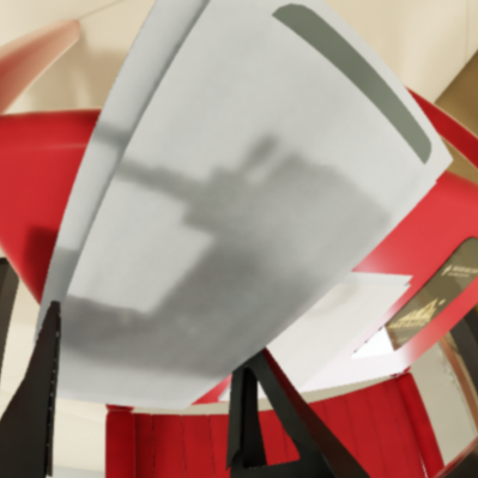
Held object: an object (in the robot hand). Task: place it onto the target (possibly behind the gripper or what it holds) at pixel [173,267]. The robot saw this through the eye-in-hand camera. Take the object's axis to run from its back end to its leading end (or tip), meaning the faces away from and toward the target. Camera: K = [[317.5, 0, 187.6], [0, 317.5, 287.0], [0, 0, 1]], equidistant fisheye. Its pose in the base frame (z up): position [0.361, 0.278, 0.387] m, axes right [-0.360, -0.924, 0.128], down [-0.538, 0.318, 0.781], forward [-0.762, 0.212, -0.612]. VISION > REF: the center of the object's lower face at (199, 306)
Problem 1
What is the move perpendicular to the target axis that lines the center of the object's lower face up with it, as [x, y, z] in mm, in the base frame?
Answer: [3.0, 6.0, 0.0]

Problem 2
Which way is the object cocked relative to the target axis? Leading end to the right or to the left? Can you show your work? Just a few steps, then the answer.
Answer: Leading end at (199, 306)
10 mm back along its center line: (204, 331)
If it were straight, that would be at (204, 332)
The difference has a component of 0.9 px to the right
At about 3.22 px/mm, that's 0.9 / 3.22 = 0.3 mm
Its back end leans asin(0.3 / 10) = 2° that way, so its leading end points to the left
So: Left

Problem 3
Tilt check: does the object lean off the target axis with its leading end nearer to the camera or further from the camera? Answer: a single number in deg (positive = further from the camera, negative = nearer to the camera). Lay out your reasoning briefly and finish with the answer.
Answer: Leading end at (199, 306)
10 mm back along its center line: (204, 331)
If it were straight, that would be at (204, 332)
The difference has a component of 0.7 px nearer to the camera
At about 1.58 px/mm, that's 0.7 / 1.58 = 0.4 mm
Its back end leans asin(0.4 / 10) = 2° that way, so its leading end points further from the camera
So: 2

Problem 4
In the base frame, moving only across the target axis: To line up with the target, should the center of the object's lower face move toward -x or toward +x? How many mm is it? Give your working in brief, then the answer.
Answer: Move to the right ≈ -6.6 mm, along [-0.28, -0.96, 0.00]
Move further from the camera ≈ -1.2 mm, along [-0.96, 0.28, 0.00]
x: -6.6 × -0.28 + -1.2 × -0.96 = 3.0 mm
So: 3.0 mm +x

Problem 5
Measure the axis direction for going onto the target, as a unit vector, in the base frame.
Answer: [0.00, 0.00, -1.00]

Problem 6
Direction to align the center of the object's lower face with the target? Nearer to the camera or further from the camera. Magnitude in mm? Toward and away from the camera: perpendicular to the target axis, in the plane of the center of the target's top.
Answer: 1.2 mm nearer

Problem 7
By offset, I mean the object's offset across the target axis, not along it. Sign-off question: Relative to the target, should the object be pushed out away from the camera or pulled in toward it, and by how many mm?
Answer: In toward the camera, 1.2 mm

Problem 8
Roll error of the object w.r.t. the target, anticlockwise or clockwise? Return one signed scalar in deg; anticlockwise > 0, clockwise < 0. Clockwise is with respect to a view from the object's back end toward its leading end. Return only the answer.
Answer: -1

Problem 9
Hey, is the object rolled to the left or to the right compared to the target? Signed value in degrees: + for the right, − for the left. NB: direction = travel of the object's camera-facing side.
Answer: 1

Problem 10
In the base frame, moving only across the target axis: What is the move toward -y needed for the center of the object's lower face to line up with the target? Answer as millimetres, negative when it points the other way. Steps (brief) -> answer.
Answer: Move to the right ≈ -6.6 mm, along [-0.28, -0.96, 0.00]
Move further from the camera ≈ -1.2 mm, along [-0.96, 0.28, 0.00]
y: -6.6 × -0.96 + -1.2 × 0.28 = 6.0 mm
So: -6.0

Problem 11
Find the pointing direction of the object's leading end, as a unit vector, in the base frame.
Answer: [-0.04, 0.04, -1.00]

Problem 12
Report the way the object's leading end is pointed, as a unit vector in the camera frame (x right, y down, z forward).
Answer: [-0.15, -0.75, 0.65]

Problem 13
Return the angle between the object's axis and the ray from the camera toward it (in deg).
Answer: 53

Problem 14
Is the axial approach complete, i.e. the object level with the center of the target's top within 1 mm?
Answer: No

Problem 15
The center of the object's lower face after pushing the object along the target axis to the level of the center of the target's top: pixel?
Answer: (192, 266)

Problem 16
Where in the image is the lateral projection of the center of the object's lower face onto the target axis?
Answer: (179, 307)

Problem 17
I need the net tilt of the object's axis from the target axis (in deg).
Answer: 3
